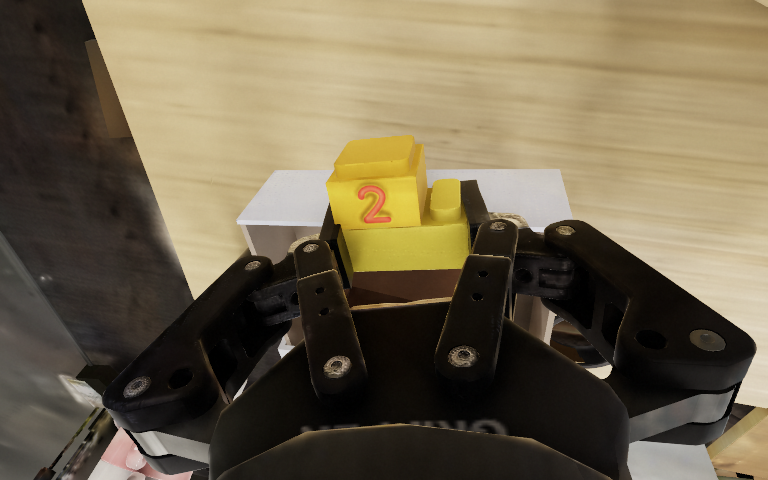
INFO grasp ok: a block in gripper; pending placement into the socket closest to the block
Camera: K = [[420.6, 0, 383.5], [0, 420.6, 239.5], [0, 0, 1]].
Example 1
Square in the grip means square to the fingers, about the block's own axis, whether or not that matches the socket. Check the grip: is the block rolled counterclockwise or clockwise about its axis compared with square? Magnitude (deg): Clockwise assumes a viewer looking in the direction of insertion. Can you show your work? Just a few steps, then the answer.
Across its leading end, its midline runs from [354, 250] to [469, 245]
Square in the fingers, that would run from [353, 253] to [468, 242]
So it's rolled about 7° clockwise
=> 7° clockwise
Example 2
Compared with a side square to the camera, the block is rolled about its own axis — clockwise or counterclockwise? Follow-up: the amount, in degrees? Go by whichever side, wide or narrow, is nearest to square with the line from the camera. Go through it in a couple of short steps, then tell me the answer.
Across its leading end, its midline runs from [354, 250] to [469, 245]
Square to the camera, that would run from [353, 255] to [468, 240]
So it's rolled about 10° clockwise
=> 10° clockwise
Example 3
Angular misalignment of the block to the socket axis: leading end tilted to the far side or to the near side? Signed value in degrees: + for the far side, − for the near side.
-6
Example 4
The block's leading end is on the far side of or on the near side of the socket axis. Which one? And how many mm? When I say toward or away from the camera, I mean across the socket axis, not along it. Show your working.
Leading end at [410, 248], socket at [393, 323]
Gap along the axis ≈ 43.5 mm
Pushed straight in, it lands at [393, 315]
Its miss has a component of 8.0 px to the far side
Scale that way ≈ 1.65 px/mm
Offset = 8.0 / 1.65 = 4.8 mm
=> 4.8 mm to the far side
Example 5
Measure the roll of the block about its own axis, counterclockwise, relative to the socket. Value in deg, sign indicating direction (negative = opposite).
+1
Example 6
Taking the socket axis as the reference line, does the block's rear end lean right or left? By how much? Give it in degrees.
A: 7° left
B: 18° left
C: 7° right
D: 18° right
B
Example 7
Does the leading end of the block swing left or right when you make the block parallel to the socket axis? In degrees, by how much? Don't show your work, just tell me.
18° left
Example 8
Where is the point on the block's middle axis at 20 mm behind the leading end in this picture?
[404, 204]
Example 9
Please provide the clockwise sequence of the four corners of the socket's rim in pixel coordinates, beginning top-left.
[349, 285], [447, 308], [442, 367], [331, 340]
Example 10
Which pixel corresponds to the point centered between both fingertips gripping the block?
[406, 206]
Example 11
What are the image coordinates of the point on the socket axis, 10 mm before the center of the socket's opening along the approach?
[396, 309]
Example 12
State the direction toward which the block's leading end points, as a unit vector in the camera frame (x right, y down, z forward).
[0.14, 0.85, 0.51]
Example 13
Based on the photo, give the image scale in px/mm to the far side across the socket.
1.7
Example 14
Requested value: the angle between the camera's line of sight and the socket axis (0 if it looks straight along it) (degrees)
39
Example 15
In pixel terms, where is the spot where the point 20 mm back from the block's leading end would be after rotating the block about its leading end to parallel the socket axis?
[420, 209]
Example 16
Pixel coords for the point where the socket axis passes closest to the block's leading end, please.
[410, 256]
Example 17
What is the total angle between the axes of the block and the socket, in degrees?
19
